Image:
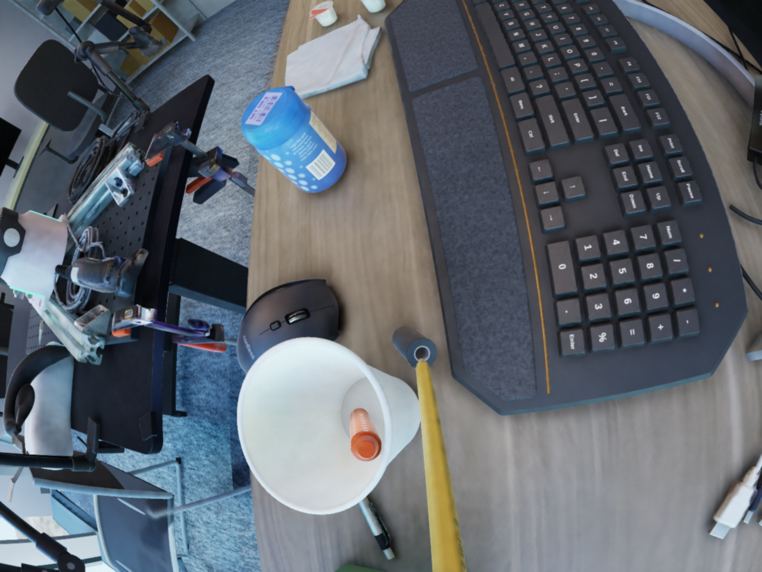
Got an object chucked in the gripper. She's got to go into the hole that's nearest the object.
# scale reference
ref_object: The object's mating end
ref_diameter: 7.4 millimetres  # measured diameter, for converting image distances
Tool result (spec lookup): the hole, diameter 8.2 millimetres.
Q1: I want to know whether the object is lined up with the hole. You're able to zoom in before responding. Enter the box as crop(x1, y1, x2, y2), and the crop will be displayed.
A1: crop(390, 290, 490, 390)
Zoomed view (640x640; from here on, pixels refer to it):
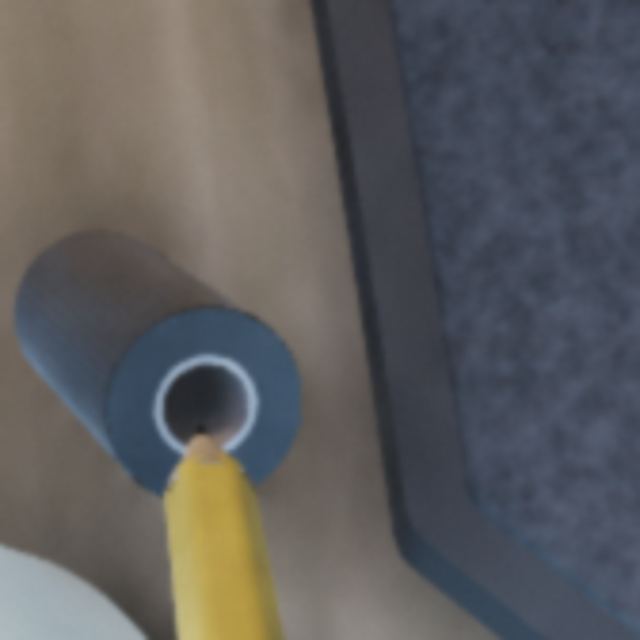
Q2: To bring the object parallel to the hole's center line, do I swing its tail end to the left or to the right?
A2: Right
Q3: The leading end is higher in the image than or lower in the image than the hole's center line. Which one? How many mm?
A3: Lower, 0.1 mm
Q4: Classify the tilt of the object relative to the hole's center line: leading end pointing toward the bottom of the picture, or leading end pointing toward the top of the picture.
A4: Up
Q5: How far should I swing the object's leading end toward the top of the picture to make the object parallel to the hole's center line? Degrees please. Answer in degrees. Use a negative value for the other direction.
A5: -7
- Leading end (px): [200, 428]
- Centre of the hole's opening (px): [206, 407]
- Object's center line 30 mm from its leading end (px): [220, 564]
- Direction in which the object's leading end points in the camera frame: [0.05, -0.16, 0.99]
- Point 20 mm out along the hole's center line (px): [264, 457]
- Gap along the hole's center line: 7.9 mm
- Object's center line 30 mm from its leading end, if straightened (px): [295, 514]
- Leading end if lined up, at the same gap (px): [227, 425]
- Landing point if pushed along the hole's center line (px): [179, 409]
